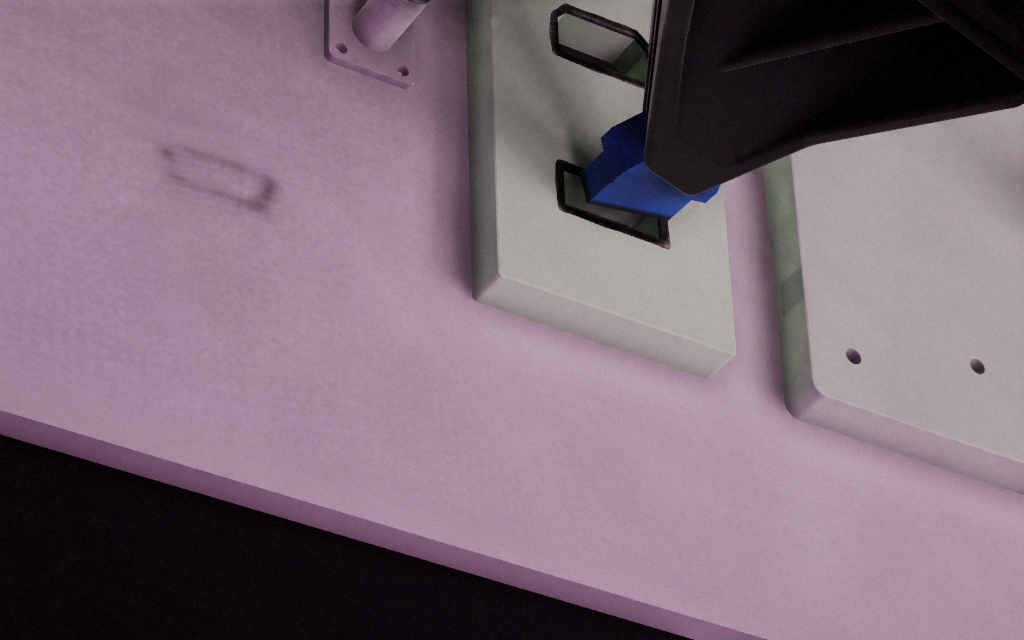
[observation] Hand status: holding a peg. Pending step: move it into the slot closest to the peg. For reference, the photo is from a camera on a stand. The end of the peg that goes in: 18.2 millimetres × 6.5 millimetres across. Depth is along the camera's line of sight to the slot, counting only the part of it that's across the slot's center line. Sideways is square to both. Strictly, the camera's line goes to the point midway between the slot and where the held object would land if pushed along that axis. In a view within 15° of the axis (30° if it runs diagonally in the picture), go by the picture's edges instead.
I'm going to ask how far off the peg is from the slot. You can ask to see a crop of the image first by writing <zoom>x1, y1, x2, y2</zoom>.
<zoom>540, 130, 720, 310</zoom>
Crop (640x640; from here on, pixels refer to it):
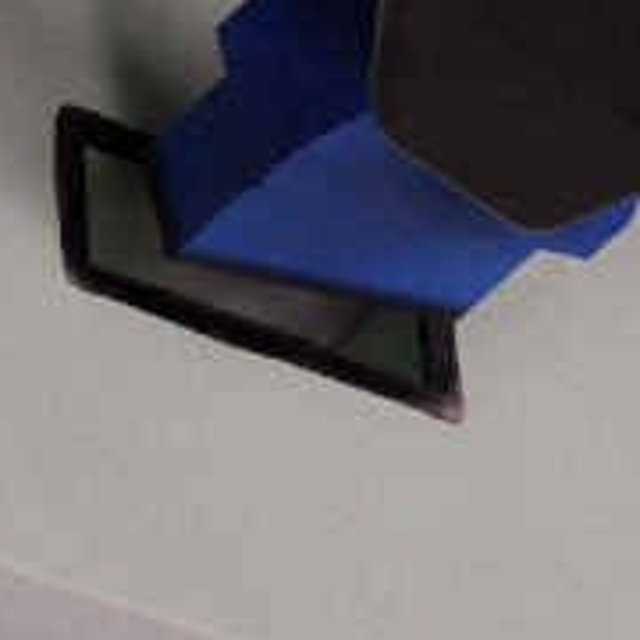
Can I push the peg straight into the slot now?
No. Tilt the peg's back end 3° left, pivoting on its bottom. Turn it 11° clockwise, as seen from its back end. Then guide it straight in.
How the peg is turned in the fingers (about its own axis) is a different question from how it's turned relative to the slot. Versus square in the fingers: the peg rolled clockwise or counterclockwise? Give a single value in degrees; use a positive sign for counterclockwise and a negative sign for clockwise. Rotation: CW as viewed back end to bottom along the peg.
14
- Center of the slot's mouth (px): (257, 261)
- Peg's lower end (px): (300, 237)
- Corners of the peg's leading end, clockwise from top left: (140, 150), (430, 214), (457, 322), (166, 260)
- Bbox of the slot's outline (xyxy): [81, 131, 432, 390]
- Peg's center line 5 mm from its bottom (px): (359, 183)
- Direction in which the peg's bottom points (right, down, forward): [-0.56, 0.50, 0.66]
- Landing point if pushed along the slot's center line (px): (267, 270)
